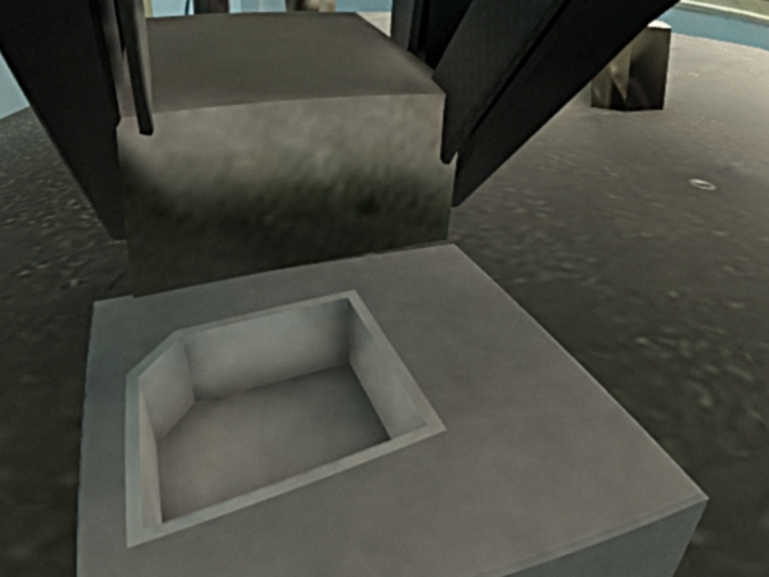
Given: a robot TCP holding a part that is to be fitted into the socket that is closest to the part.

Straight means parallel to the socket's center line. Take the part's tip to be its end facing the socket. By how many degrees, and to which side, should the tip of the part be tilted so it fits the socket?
4° to the right
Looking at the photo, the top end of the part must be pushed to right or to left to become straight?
left
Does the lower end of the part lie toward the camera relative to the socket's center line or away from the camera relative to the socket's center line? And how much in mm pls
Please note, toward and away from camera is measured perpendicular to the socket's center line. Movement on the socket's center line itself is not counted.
0 mm
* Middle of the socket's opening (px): (265, 389)
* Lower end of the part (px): (273, 205)
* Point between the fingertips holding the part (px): (274, 169)
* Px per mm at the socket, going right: 7.3
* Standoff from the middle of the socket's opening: 26 mm
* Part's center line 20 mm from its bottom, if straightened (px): (261, 36)
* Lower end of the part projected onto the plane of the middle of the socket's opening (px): (289, 385)
